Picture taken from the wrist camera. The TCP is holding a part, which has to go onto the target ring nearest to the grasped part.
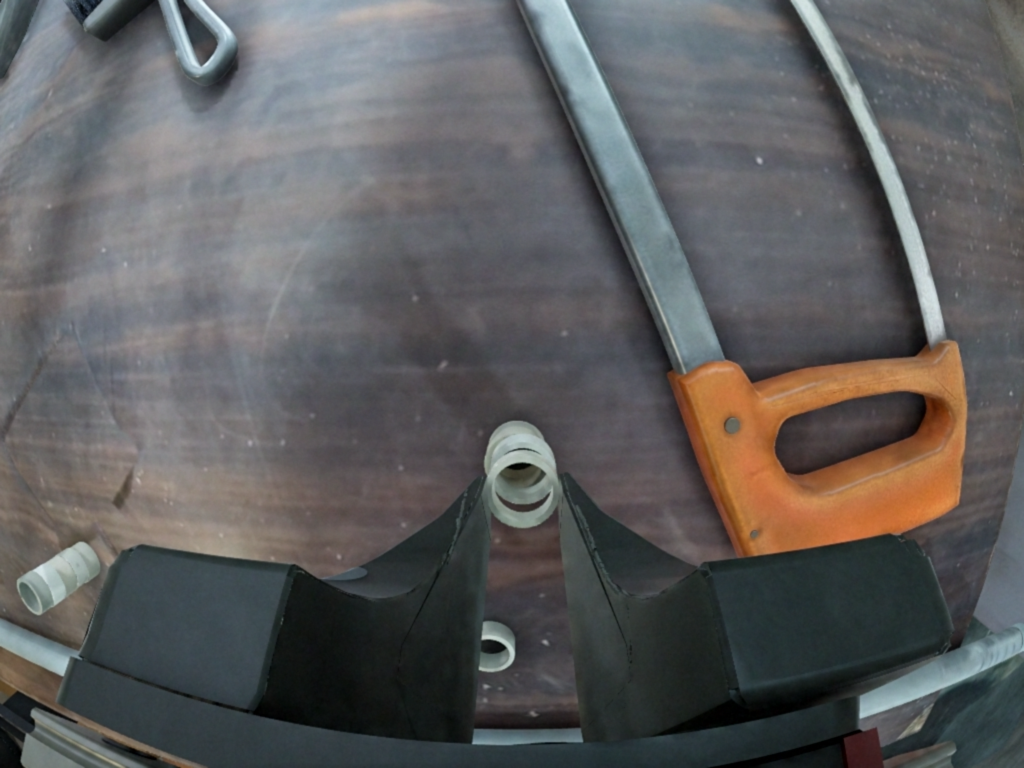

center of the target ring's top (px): (522, 473)
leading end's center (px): (523, 484)
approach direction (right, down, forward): [0.02, -0.17, 0.99]
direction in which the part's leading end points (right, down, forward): [0.04, -0.02, 1.00]
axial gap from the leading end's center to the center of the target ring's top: 8.3 mm
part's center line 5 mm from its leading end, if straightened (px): (523, 491)
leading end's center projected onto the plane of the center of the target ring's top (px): (523, 475)
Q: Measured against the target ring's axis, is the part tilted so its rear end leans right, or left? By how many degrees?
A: left, 1.3°
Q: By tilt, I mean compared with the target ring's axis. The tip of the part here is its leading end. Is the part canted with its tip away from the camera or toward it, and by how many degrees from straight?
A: Tip away from the camera, 9.0°
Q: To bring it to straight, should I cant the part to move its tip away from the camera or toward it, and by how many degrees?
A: Tip toward the camera, 9.0°
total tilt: 9.1°
